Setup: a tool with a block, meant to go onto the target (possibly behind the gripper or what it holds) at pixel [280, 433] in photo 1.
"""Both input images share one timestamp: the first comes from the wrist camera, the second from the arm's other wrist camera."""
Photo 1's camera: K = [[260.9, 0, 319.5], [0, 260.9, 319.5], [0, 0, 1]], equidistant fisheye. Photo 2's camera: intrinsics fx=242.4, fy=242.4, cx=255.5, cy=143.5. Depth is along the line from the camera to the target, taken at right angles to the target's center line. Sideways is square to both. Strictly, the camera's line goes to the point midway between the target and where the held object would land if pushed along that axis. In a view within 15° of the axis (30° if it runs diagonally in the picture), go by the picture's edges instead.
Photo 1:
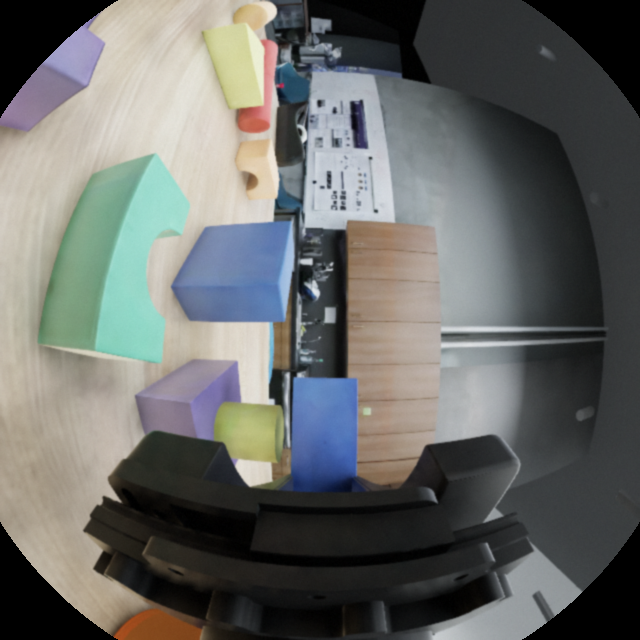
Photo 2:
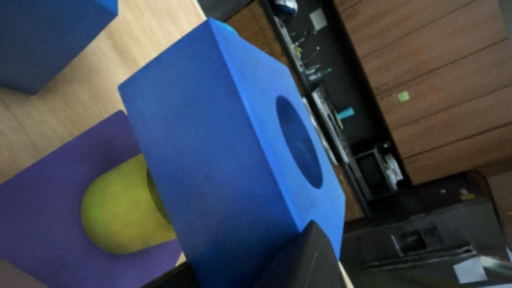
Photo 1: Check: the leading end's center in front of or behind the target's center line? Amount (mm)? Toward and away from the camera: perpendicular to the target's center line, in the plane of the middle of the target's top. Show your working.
Photo 1: leading end at (297, 435), target at (280, 433)
Photo 2: leading end at (226, 171), target at (187, 182)
Let g be the gap along the axis, d the offset away from photo 1's camera, and s the offset downward in photo 1
s ≈ 0.6 mm
In photo 1 it looks 12.1 mm out along the axis: 0.99 g + 0.15 d = 12.1
In photo 2 it looks 16.5 mm out along the axis: 0.75 g + 0.65 d - 0.08 s = 16.5
Solving: g = 10.1 mm, d = 13.8 mm
So: Behind, 13.8 mm
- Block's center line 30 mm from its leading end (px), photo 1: (341, 436)
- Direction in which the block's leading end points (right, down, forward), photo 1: [-1.00, -0.01, 0.02]
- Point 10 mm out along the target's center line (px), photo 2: (206, 174)
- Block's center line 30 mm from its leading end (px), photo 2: (286, 146)
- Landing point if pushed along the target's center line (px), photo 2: (208, 179)
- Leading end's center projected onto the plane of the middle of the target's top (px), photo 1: (283, 435)
